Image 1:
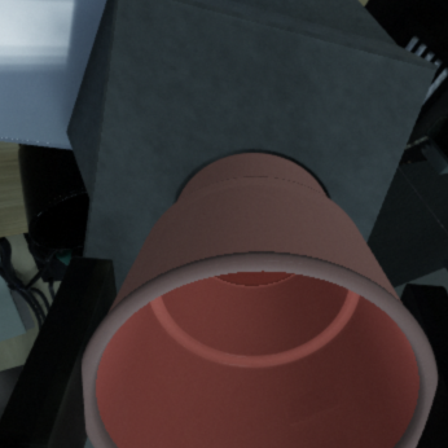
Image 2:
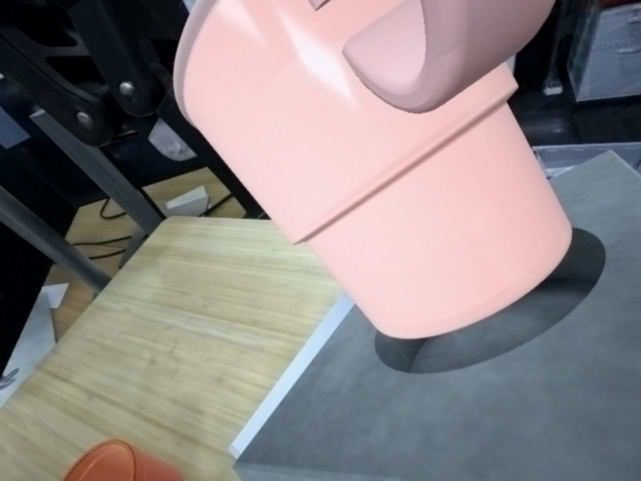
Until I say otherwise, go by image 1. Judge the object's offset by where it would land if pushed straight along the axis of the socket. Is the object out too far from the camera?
No
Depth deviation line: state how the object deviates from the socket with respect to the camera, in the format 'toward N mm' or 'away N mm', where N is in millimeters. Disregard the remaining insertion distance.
toward 2.7 mm
